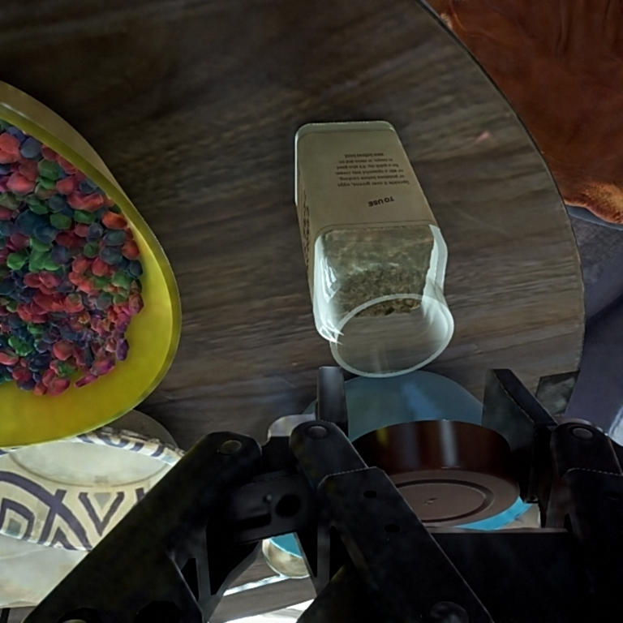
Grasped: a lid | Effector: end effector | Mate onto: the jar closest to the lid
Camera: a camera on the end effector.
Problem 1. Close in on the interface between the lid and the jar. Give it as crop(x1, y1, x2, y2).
crop(210, 140, 580, 510)
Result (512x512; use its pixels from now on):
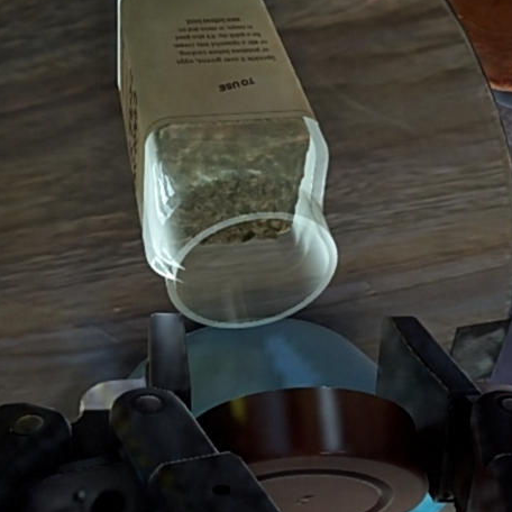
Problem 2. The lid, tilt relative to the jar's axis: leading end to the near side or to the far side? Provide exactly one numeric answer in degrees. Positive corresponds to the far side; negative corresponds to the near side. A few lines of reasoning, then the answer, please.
If it were straight, the lid would be seen about 62° from end-on
It's seen about 67° from end-on
Its rear end leans 67 - 62 = 5° to the far side, so its leading end points to the near side
=> -5
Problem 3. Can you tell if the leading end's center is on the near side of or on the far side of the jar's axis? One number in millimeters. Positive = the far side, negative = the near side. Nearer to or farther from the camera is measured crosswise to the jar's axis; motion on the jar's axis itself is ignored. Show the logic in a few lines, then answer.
Leading end at (296,438), jar at (252,274)
Gap along the axis ≈ 37.7 mm
Pushed straight on, it lands at (254,291)
Its miss has a component of 17.1 px to the far side
Scale that way ≈ 2.8 px/mm
Offset = 17.1 / 2.8 = 6.1 mm
=> +6.1
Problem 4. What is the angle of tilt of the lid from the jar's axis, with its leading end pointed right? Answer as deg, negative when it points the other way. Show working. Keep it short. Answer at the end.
Leading end at (296,438)
10 mm back along its center line: (302,489)
If it were straight, that would be at (310,486)
The difference has a component of 8.0 px left
At about 5.42 px/mm, that's 8.0 / 5.42 = 1.5 mm
Its rear end leans asin(1.5 / 10) = 9° that way, so its leading end points right
=> +9
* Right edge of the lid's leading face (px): (414,426)
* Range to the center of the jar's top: 17.4 cm
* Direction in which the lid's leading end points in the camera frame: [0.01, -0.79, 0.62]
